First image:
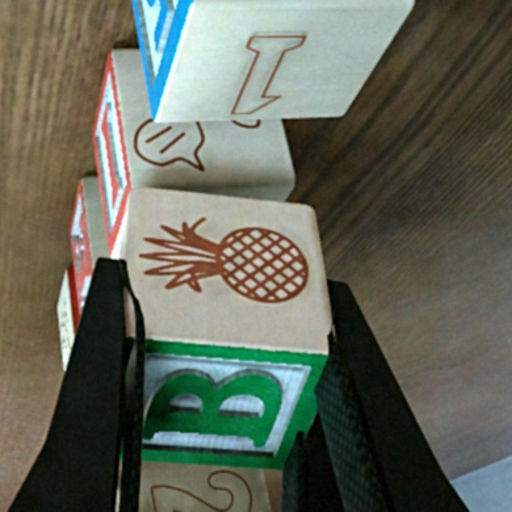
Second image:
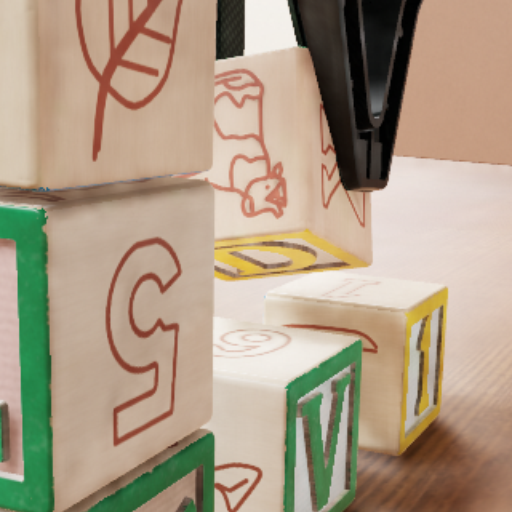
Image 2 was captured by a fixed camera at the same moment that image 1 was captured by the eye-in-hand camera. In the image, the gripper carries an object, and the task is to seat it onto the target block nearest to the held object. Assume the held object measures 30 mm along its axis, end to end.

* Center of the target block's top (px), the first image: (198, 225)
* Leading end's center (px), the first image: (208, 258)
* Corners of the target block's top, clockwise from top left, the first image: (130, 192), (299, 183), (254, 251), (108, 262)
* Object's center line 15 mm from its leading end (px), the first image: (211, 329)
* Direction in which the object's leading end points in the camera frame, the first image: [-0.03, -0.68, 0.74]
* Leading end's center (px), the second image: (263, 259)
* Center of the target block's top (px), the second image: (243, 344)
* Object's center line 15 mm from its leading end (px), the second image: (262, 173)
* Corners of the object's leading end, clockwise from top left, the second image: (136, 250), (310, 229), (376, 267), (226, 283)
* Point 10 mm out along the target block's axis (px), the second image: (244, 282)
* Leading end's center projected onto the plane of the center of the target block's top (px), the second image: (261, 326)
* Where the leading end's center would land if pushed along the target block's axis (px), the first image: (197, 197)
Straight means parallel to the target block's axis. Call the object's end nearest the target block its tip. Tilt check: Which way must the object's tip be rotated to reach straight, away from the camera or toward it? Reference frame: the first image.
The tip must be rotated 22.6° toward the camera.
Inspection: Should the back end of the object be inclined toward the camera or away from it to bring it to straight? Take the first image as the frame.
The back end should be inclined 22.6° away from the camera.
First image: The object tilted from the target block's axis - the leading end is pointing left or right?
Right
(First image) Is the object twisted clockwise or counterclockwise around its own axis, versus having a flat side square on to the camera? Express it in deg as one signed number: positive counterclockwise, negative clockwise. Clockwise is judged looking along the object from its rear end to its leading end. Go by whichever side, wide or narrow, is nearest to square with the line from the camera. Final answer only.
-11.3
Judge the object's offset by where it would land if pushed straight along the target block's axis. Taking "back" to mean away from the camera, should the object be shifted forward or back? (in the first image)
back
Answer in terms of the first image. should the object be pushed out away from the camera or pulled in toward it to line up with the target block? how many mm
pushed out away from the camera, 12.1 mm
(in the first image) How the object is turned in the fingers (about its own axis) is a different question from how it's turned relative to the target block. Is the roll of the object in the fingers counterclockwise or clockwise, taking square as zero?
Counterclockwise
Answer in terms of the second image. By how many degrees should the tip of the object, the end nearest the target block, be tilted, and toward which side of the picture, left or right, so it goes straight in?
1.8° to the left
